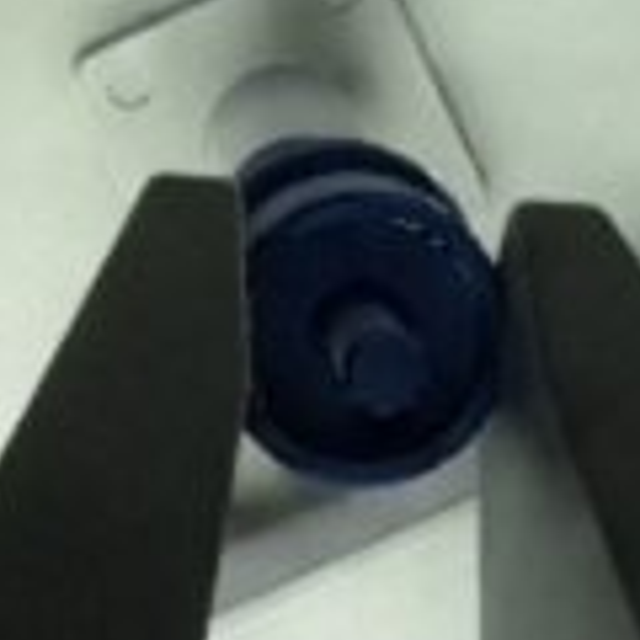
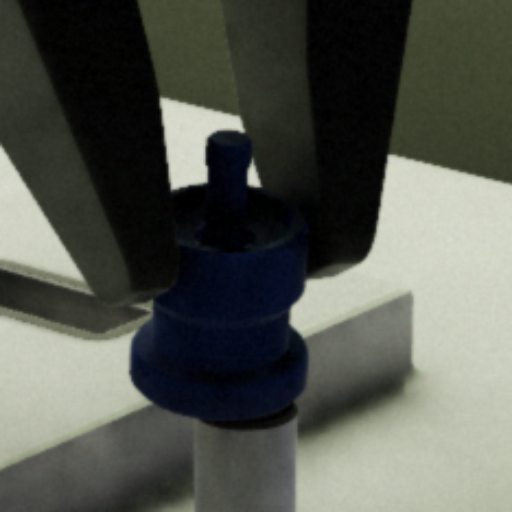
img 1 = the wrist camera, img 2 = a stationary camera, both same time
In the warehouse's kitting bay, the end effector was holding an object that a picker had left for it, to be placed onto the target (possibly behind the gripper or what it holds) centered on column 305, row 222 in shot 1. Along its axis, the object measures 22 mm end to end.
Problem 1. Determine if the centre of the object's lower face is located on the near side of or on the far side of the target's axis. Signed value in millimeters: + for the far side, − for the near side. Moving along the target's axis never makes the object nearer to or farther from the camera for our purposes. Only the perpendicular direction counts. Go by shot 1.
2.9
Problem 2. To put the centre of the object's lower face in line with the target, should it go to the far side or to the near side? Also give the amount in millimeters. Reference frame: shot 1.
near side, 2.9 mm
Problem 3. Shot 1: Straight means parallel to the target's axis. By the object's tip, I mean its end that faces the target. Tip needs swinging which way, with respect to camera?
Toward the camera.
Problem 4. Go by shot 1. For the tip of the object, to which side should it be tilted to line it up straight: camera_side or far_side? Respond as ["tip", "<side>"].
["tip", "camera_side"]
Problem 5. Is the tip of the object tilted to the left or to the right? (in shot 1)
The tip is tilted to the left.
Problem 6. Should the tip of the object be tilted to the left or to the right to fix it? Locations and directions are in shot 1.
The tip should be tilted to the right.
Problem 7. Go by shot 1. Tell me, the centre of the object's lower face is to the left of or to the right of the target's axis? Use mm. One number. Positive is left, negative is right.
-0.4
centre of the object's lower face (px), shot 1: (330, 283)
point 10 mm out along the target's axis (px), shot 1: (322, 285)
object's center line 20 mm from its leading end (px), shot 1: (380, 364)
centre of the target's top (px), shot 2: (245, 404)
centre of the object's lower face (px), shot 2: (218, 379)
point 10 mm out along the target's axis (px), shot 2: (245, 288)
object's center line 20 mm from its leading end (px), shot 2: (228, 158)
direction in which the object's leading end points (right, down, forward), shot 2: [-0.07, 0.87, 0.49]
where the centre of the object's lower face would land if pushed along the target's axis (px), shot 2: (218, 396)
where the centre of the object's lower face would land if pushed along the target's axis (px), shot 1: (328, 274)
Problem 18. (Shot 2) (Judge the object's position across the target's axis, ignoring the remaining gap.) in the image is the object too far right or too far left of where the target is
too far left
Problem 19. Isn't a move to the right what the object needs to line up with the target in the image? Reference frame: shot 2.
Yes
